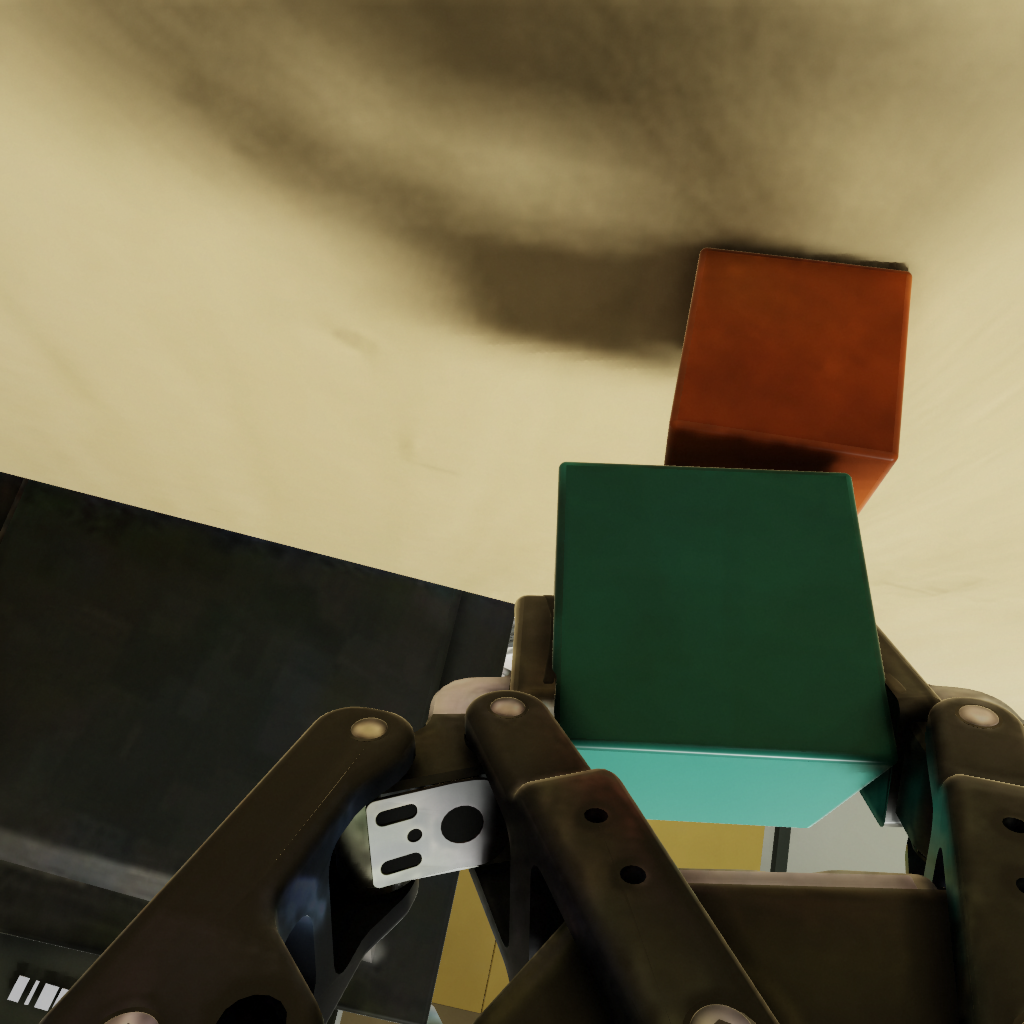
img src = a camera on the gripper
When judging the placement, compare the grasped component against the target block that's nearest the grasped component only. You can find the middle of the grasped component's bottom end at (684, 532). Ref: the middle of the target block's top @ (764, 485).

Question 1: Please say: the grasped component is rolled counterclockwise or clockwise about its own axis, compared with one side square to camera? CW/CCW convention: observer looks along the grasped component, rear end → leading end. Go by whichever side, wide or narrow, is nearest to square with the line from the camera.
clockwise
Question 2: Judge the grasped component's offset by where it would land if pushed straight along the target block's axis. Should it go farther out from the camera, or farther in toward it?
Farther in toward the camera, 3.6 mm.
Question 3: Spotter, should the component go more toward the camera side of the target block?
Yes
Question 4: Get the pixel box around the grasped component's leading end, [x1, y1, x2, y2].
[553, 458, 854, 591]
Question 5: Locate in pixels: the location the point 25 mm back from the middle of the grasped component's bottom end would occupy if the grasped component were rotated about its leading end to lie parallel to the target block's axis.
(664, 656)
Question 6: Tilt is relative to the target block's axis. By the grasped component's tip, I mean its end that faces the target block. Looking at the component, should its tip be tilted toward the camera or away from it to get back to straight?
toward
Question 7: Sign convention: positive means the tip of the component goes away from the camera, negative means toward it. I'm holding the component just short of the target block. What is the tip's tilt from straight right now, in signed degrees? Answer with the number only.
9
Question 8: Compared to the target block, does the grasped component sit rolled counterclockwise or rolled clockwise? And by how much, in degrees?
clockwise, 3°
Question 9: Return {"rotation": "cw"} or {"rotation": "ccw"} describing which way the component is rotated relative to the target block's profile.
{"rotation": "cw"}
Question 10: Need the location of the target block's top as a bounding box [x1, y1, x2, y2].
[656, 424, 903, 537]
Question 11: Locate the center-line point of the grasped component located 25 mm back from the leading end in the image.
(689, 652)
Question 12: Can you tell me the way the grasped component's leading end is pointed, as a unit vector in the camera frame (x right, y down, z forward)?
[0.06, -0.87, 0.50]
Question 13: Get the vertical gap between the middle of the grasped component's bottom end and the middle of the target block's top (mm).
10.6 mm
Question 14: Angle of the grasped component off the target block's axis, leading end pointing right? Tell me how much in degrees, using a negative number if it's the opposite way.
-11
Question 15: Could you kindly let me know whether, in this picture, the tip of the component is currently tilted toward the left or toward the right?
The tip is tilted toward the left.
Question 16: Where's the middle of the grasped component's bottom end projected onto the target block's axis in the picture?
(757, 536)
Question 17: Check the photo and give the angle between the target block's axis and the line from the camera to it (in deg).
66°
